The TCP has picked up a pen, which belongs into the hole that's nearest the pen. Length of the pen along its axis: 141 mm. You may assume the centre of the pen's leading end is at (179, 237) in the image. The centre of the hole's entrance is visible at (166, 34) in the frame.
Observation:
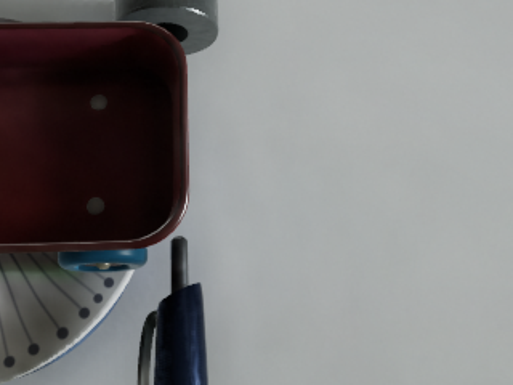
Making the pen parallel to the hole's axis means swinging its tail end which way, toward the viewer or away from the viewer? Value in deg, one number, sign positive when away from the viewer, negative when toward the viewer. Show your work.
If it were straight, the pen would be seen about 80° from end-on
It's seen about 72° from end-on
Its tail end leans 80 - 72 = 8° toward the viewer, so its leading end points away from the viewer
=> 8
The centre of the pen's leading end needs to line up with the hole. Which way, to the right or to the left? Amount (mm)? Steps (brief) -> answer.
Leading end at (179, 237), hole at (166, 34)
Gap along the axis ≈ 54.3 mm
Pushed straight in, it lands at (177, 34)
Its miss has a component of 10.7 px to the right
Scale that way ≈ 3.76 px/mm
Offset = 10.7 / 3.76 = 2.8 mm
=> 2.8 mm left
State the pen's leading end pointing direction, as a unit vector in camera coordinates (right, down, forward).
[-0.05, -0.89, 0.45]
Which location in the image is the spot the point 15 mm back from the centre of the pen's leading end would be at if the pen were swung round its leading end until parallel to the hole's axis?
(179, 301)
